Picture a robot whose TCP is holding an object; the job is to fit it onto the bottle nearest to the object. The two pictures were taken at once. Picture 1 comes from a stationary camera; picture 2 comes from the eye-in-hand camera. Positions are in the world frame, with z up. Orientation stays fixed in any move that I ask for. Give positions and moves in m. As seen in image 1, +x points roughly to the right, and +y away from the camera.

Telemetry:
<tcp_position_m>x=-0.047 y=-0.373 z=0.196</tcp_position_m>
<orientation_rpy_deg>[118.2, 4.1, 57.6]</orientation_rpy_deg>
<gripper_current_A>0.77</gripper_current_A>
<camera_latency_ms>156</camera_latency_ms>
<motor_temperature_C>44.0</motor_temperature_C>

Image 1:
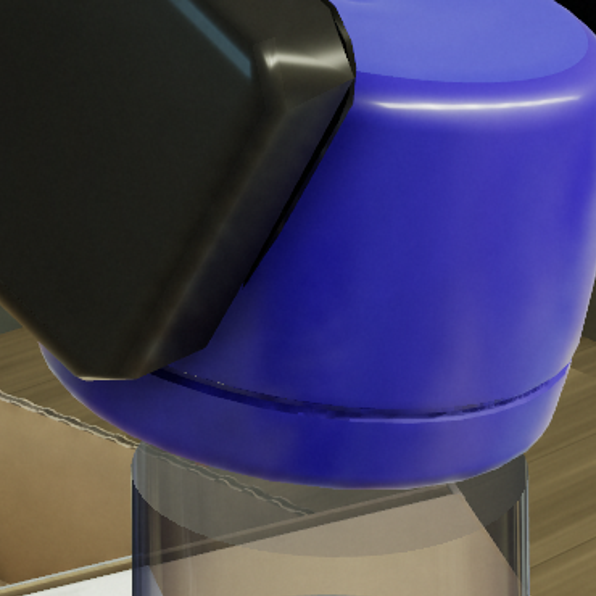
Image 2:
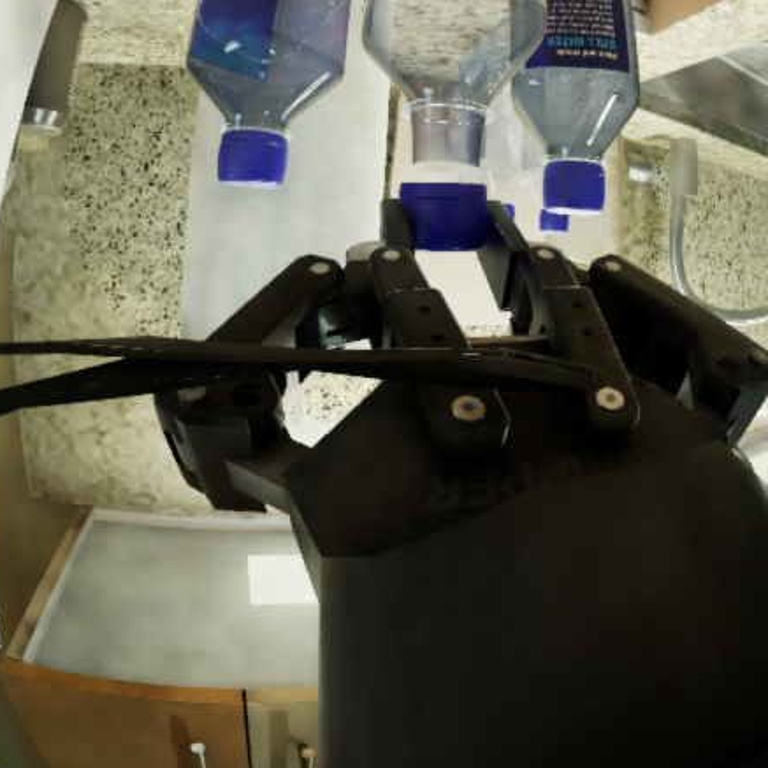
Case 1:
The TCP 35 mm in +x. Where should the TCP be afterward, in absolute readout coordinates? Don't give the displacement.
x=-0.012 y=-0.373 z=0.196

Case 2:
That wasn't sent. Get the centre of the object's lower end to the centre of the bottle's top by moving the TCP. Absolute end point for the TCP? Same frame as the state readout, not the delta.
x=-0.045 y=-0.373 z=0.190
